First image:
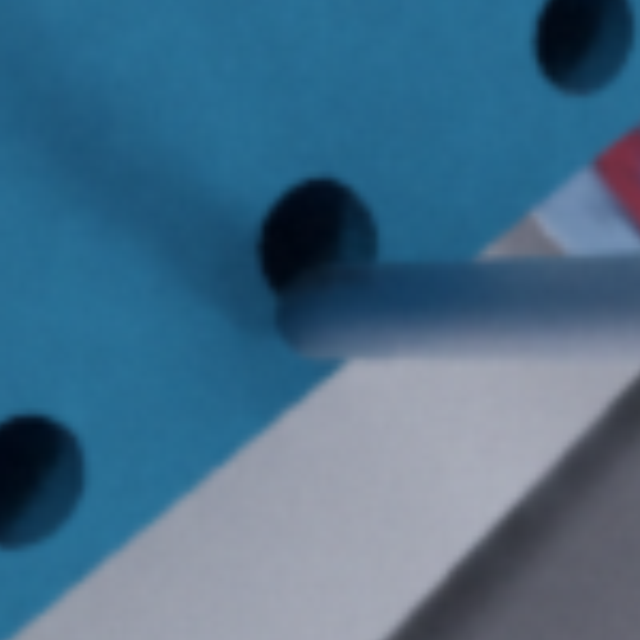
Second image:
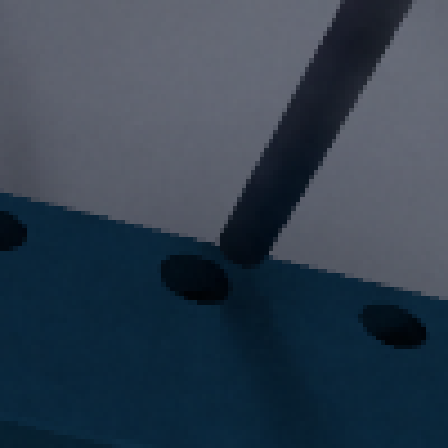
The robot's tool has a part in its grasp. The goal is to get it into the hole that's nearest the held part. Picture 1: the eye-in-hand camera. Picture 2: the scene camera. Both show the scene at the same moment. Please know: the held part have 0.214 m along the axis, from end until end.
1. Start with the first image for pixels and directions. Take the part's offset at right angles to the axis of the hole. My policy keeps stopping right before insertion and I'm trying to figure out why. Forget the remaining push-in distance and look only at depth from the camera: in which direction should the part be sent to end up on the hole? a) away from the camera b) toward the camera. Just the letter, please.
a
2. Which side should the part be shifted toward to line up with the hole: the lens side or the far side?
the far side
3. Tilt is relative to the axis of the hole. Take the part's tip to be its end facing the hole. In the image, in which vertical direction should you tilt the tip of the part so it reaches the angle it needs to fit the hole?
Up
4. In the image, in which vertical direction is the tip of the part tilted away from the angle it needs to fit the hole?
Down
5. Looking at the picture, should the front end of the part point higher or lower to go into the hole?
higher
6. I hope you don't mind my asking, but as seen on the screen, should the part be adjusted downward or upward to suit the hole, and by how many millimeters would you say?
Upward, 4.0 mm
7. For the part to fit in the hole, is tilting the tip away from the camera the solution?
No
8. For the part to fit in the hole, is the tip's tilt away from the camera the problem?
Yes
